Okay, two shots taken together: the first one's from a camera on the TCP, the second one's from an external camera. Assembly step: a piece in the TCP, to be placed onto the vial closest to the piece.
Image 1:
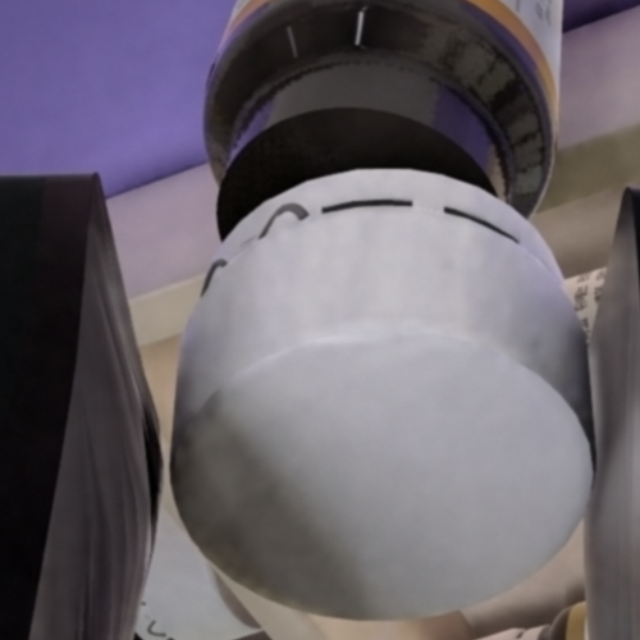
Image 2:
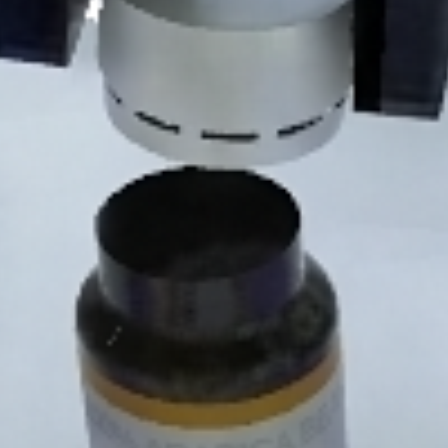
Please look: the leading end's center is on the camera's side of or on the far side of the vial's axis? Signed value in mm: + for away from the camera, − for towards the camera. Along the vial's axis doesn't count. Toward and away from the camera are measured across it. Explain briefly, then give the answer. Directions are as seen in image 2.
Image 2: leading end at [223, 104], vial at [196, 219]
Image 1: leading end at [386, 315], vial at [361, 229]
Let g be the gap along the axis, d the offset away from image 2's camera, and s the offset to the right in image 2
s ≈ 3.2 mm
In image 2 it looks 9.8 mm out along the axis: 0.83 g + 0.56 d - 0.01 s = 9.8
In image 1 it looks 4.5 mm out along the axis: 0.61 g - 0.74 d - 0.29 s = 4.5
Solving: g = 10.8 mm, d = 1.6 mm
So: 1.6
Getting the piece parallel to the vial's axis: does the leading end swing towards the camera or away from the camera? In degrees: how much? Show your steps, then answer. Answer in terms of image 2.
Leading end at [223, 104]
10 mm back along its center line: [228, 4]
If it were straight, that would be at [215, 2]
The difference has a component of 1.6 px towards the camera
At about 5.42 px/mm, that's 1.6 / 5.42 = 0.3 mm
Its tail end leans asin(0.3 / 10) = 2° that way, so its leading end points away from the camera
So: 2° towards
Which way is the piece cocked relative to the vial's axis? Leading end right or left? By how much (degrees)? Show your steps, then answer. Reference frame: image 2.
Leading end at [223, 104]
10 mm back along its center line: [228, 4]
If it were straight, that would be at [215, 2]
The difference has a component of 13.0 px right
At about 12.04 px/mm, that's 13.0 / 12.04 = 1.1 mm
Its tail end leans asin(1.1 / 10) = 6° that way, so its leading end points left
So: 6° left
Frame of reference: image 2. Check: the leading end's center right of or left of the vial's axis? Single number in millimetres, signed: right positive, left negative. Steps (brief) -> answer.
Leading end at [223, 104], vial at [196, 219]
Gap along the axis ≈ 10.8 mm
Pushed straight on, it lands at [231, 207]
Its miss has a component of 35.9 px right
Scale that way ≈ 11.34 px/mm
Offset = 35.9 / 11.34 = 3.2 mm
So: 3.2
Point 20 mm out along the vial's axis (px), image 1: [314, 455]
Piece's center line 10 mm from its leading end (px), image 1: [386, 440]
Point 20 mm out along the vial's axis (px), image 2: [178, 23]
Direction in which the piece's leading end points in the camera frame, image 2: [0.06, 0.87, 0.49]
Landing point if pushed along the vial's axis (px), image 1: [405, 204]
